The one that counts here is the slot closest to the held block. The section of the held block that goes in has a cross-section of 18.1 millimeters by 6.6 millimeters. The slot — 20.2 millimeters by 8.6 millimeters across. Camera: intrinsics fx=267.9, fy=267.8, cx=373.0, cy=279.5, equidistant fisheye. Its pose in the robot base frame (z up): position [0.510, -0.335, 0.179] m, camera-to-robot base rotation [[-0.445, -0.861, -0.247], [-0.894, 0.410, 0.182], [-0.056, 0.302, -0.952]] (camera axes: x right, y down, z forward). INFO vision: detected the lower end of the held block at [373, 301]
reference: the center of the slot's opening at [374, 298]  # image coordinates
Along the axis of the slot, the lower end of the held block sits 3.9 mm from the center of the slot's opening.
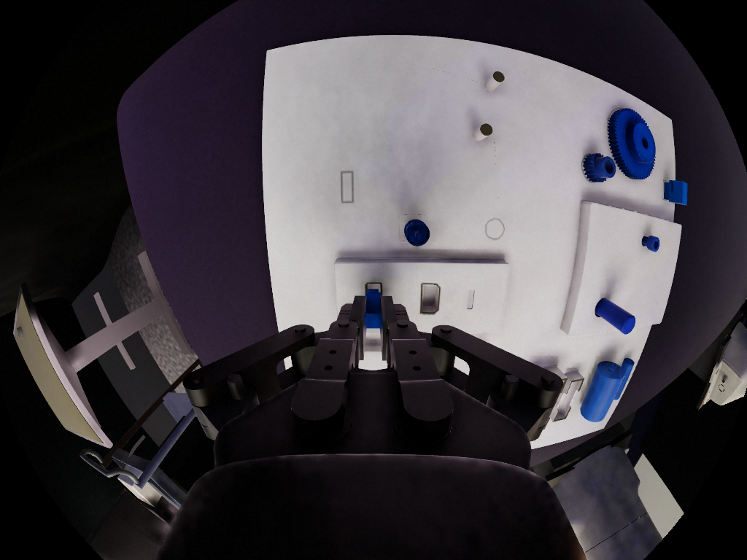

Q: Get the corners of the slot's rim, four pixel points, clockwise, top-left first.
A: [367, 284], [380, 283], [380, 312], [367, 312]
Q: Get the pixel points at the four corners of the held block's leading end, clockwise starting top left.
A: [368, 288], [378, 288], [379, 313], [369, 314]
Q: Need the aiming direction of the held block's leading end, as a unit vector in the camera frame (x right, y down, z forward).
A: [-0.01, -0.34, 0.94]
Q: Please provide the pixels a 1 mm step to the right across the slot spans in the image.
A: 1.5
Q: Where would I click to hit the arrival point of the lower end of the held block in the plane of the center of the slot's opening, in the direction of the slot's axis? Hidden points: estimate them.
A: [374, 299]
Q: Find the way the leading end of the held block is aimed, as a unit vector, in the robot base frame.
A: [0.06, 0.04, -1.00]
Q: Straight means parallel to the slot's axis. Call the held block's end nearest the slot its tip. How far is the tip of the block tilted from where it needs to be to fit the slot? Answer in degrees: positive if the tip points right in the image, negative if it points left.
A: -3.9°
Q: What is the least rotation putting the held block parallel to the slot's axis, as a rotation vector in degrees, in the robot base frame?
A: [-2, 4, 0]
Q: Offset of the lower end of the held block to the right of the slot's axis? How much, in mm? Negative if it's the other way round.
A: 0.1
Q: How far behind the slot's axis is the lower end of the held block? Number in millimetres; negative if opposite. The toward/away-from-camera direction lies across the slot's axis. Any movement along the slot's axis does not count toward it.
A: 0.5
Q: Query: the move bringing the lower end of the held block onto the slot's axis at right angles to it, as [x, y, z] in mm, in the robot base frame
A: [0.5, -0.2, 0.0]
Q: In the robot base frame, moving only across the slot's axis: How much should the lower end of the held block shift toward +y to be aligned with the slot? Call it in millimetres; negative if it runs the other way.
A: -0.2
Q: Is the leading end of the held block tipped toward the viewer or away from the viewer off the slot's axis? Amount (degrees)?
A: 1.8° toward
